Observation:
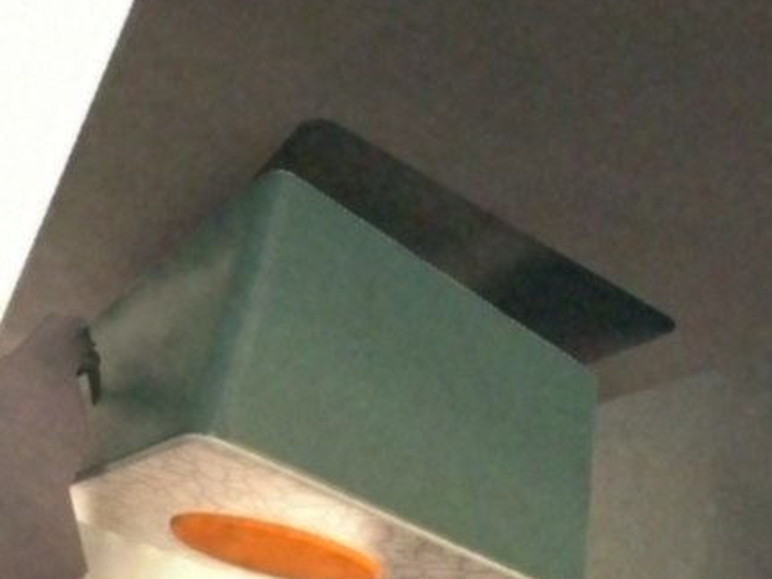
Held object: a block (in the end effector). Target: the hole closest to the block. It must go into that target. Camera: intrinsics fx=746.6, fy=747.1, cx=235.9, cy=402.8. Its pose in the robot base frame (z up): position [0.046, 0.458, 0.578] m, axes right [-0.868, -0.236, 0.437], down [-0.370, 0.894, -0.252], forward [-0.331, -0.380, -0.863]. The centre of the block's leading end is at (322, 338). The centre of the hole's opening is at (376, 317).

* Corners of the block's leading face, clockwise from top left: (89, 313), (278, 148), (608, 369), (346, 439)
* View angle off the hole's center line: 59°
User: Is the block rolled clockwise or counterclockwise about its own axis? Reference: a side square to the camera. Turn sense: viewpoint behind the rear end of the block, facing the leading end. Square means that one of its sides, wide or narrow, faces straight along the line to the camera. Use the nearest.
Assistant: Clockwise
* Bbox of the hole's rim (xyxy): [141, 109, 688, 429]
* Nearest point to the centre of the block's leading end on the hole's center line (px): (369, 349)
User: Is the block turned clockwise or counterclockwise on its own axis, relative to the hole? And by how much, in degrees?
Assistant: Clockwise, 6°
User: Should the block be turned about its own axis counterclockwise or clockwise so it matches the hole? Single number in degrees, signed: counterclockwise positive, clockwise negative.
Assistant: 6
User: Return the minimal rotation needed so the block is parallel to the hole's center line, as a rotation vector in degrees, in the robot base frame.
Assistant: [0, 0, 0]
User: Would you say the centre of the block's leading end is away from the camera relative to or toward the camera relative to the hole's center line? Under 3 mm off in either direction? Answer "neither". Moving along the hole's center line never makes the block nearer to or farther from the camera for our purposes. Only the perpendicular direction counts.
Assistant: neither
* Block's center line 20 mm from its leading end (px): (277, 533)
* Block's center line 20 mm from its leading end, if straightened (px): (278, 533)
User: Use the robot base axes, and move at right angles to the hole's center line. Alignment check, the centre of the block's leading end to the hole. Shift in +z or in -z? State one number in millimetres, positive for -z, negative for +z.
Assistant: -2.0
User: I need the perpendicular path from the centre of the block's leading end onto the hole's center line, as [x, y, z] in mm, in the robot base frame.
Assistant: [-4.3, 0.0, 2.0]
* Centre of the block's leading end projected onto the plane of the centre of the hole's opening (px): (329, 306)
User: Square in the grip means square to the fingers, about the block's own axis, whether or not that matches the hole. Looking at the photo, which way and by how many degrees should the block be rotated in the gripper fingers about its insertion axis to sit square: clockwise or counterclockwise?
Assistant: clockwise, 3°
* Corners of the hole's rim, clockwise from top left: (312, 109), (688, 327), (410, 429), (141, 310)
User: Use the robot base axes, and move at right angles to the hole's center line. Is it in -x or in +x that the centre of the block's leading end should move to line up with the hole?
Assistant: -x
